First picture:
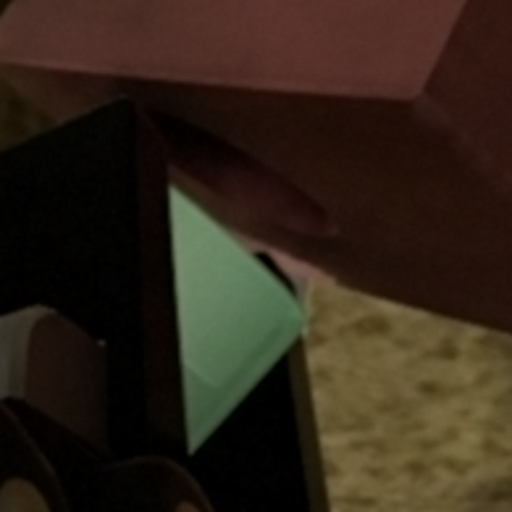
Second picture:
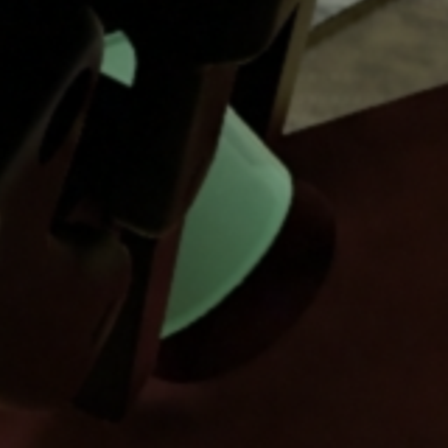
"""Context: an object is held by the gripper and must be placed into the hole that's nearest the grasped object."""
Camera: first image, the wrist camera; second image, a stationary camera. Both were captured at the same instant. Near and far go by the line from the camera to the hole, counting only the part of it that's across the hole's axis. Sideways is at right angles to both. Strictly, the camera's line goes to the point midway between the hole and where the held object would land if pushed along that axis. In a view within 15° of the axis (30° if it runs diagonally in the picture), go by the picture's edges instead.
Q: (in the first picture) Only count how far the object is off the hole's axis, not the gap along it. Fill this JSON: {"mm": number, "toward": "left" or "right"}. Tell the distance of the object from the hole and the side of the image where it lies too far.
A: {"mm": 3, "toward": "right"}
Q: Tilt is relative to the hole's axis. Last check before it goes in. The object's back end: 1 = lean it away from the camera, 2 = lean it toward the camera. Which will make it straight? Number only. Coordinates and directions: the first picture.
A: 2
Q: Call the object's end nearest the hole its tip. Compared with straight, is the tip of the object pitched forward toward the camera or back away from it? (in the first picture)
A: The tip is pitched forward toward the camera.
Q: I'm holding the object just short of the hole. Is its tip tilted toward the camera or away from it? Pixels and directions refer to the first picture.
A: Toward the camera.
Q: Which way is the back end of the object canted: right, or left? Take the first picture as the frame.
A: It's canted left.
